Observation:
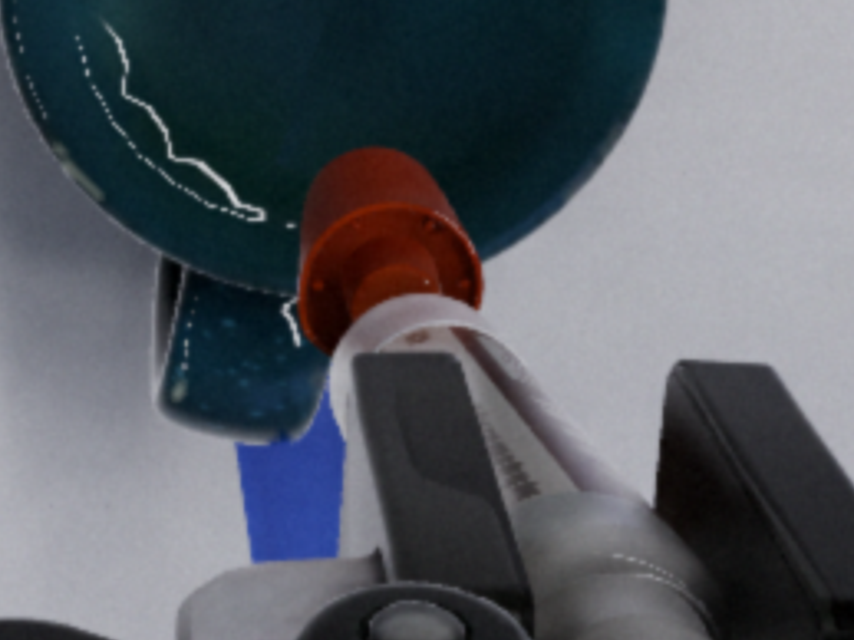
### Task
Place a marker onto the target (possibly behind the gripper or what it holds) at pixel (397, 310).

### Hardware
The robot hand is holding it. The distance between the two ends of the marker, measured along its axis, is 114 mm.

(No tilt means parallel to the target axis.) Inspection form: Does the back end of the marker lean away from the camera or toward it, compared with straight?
The back end leans 12° toward the camera.
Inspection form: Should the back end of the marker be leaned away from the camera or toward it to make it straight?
The back end should be leaned 12° away from the camera.
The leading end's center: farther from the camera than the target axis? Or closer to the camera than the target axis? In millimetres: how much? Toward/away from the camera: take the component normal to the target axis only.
Farther, 6.4 mm
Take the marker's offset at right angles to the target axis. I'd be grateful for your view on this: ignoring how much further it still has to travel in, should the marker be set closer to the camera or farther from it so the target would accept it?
closer
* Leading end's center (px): [420, 383]
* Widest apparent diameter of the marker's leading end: 184 px
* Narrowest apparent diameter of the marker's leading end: 180 px
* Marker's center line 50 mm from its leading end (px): [501, 507]
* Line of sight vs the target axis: 23°
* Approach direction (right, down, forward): [0.00, -0.32, 0.95]
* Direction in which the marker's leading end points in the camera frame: [-0.02, -0.10, 0.99]
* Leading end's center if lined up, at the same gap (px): [401, 325]
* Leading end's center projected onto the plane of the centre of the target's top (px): [416, 367]
